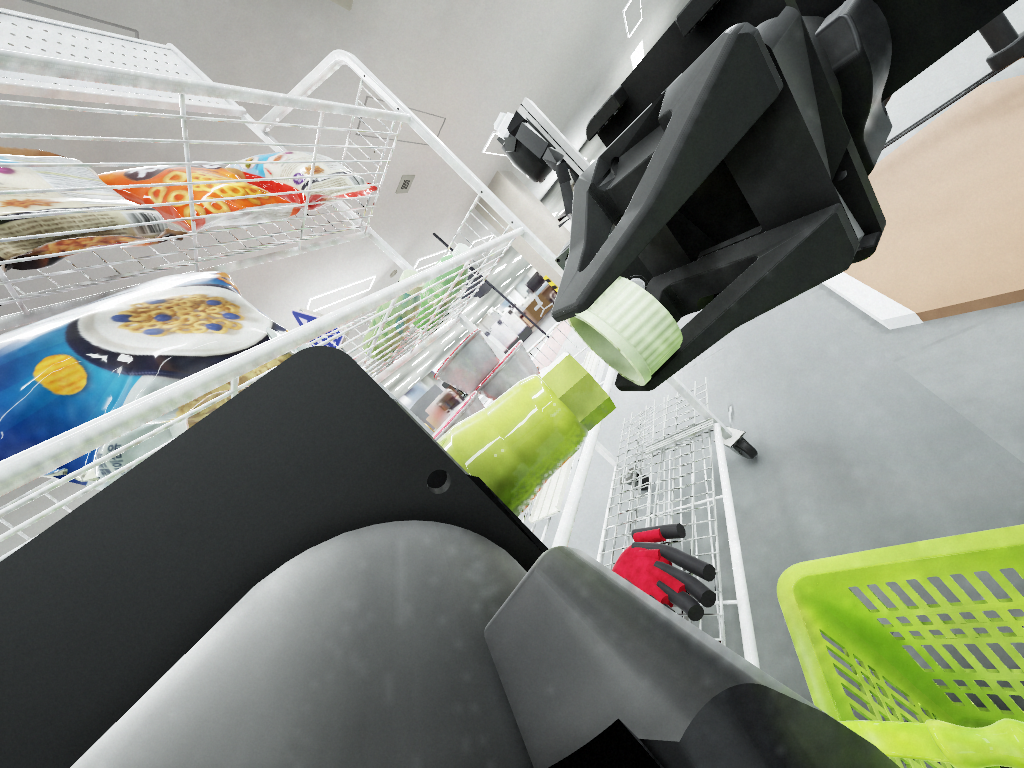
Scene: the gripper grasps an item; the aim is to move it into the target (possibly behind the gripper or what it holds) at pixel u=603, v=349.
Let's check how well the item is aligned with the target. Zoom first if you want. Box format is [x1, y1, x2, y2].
[440, 270, 690, 520]
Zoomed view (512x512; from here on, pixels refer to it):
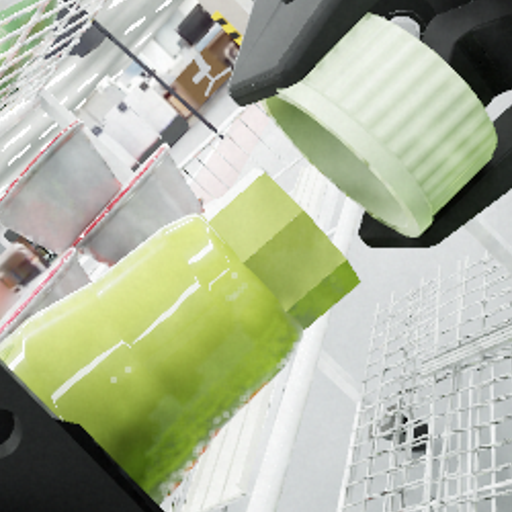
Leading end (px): (306, 223)
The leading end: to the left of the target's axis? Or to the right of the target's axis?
Right
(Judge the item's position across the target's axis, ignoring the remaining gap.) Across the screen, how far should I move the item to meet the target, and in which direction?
4 mm to the left
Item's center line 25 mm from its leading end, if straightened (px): (205, 325)
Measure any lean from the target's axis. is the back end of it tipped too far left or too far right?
left
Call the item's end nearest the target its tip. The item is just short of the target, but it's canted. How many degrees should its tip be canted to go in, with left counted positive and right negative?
+4°
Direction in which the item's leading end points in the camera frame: [0.74, -0.67, -0.10]
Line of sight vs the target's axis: 80 degrees
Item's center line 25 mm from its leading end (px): (198, 317)
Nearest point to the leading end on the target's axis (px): (296, 201)
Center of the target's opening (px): (335, 161)
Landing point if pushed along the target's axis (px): (340, 188)
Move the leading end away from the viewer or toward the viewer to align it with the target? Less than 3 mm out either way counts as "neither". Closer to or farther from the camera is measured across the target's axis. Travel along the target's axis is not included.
Toward
